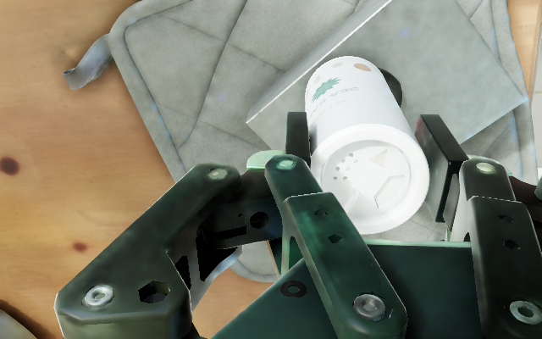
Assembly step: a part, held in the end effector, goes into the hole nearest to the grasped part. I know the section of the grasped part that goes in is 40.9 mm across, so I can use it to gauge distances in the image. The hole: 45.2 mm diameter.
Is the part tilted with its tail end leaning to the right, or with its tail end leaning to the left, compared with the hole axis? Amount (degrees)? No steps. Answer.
right, 1°

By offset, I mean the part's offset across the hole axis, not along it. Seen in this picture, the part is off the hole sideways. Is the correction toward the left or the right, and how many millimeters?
Toward the right, 6.6 mm

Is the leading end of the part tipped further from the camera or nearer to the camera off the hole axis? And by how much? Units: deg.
further, 1°

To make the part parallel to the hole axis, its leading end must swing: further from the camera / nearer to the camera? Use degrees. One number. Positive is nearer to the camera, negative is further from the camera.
1

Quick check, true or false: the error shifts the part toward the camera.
True

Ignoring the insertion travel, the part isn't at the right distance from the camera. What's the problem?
It's too close to the camera.

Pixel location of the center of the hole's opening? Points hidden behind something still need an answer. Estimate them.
[361, 108]

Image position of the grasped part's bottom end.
[345, 96]

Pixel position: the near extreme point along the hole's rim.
[353, 67]

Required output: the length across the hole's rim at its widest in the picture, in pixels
89 px

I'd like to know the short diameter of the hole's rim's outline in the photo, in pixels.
81 px

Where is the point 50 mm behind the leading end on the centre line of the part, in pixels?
[355, 137]

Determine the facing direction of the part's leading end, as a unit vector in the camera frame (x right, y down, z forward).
[0.07, -0.47, 0.88]

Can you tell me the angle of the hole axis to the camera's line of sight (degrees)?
23°

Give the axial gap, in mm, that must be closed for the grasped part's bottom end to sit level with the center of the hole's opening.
3.5 mm

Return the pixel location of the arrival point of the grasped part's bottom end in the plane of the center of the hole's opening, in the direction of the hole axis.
[345, 94]

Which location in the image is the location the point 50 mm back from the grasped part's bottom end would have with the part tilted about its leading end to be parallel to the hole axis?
[353, 139]

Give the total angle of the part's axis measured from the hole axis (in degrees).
1°

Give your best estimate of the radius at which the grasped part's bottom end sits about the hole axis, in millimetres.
11.8 mm
